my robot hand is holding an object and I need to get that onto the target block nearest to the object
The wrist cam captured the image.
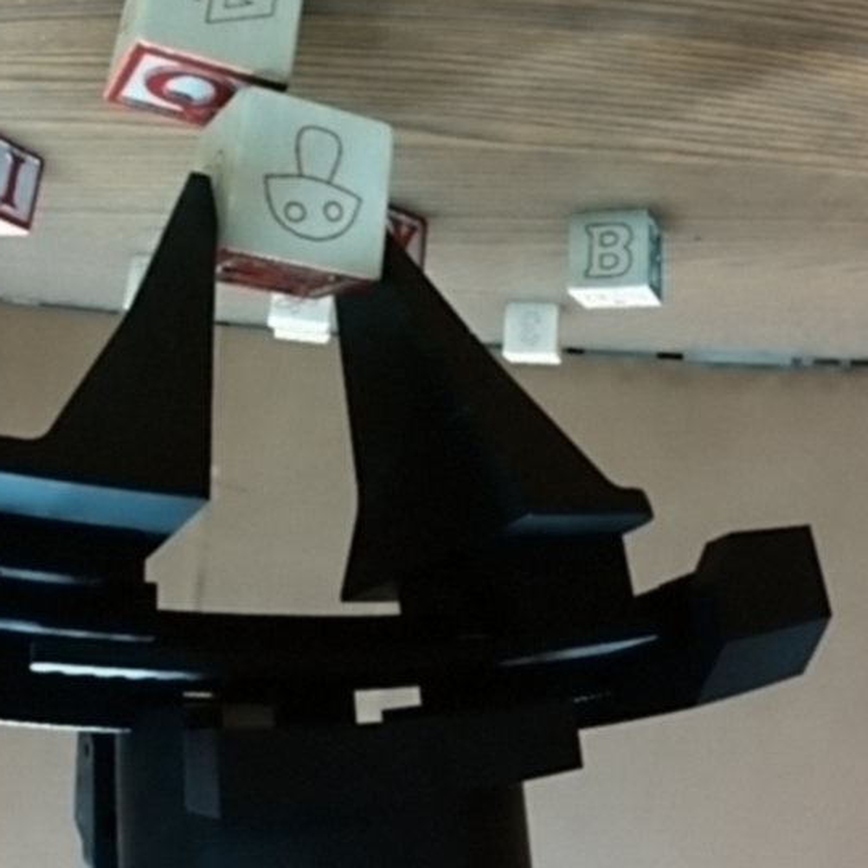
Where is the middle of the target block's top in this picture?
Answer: (190,93)
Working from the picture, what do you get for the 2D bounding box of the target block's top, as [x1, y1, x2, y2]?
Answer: [101, 41, 293, 136]
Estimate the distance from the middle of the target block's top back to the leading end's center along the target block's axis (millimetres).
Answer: 3.1 mm
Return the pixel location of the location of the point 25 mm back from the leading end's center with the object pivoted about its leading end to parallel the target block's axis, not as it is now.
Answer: (276,252)
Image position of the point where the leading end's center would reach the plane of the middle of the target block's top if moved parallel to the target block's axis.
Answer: (294,113)
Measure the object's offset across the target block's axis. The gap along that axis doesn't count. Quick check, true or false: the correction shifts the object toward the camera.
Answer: True
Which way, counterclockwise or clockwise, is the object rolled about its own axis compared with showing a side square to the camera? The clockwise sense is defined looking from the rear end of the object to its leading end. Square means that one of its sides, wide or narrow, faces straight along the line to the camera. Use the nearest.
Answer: clockwise
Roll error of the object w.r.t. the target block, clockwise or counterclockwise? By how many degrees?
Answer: counterclockwise, 1 deg
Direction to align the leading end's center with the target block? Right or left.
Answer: left
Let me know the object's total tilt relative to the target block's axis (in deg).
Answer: 1 deg
